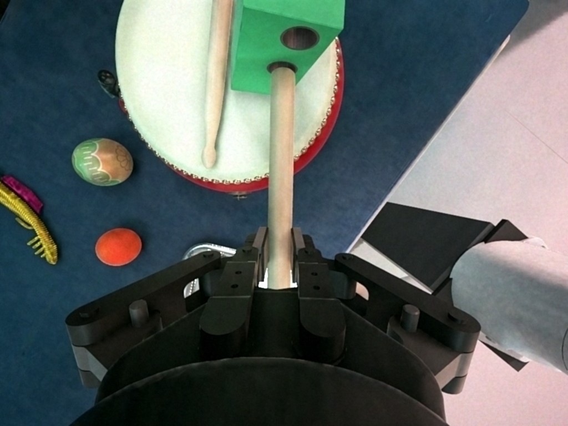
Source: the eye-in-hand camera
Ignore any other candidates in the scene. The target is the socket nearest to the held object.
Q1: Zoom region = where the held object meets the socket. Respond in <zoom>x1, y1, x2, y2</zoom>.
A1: <zoom>200, 0, 350, 150</zoom>
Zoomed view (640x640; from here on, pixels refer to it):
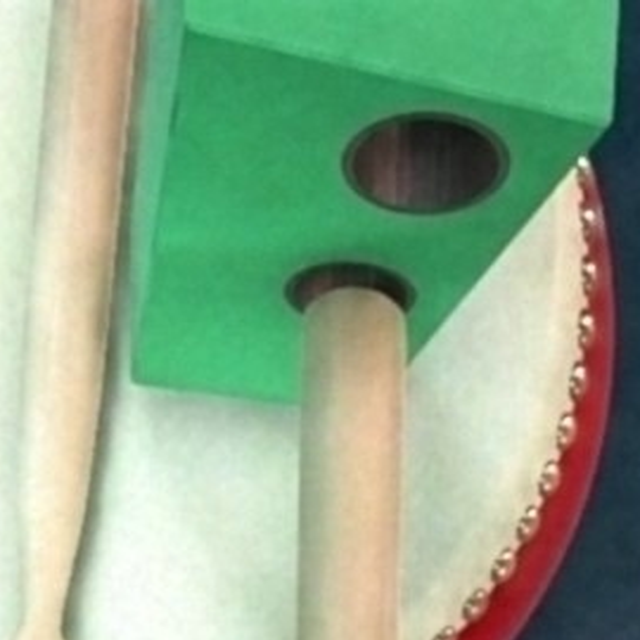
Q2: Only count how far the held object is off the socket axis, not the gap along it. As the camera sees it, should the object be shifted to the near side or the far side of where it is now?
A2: the far side
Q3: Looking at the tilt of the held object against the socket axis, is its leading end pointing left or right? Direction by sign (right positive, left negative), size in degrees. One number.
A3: 0
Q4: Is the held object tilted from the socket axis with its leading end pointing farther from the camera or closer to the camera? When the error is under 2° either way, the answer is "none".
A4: farther
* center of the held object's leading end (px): [354, 307]
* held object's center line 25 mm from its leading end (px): [351, 467]
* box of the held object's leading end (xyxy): [307, 278, 401, 333]
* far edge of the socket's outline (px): [349, 322]
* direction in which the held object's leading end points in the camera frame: [0.02, -1.00, -0.03]
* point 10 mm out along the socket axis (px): [348, 360]
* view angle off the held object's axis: 60°
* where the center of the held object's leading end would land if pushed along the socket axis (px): [355, 272]
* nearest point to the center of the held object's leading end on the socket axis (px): [349, 329]
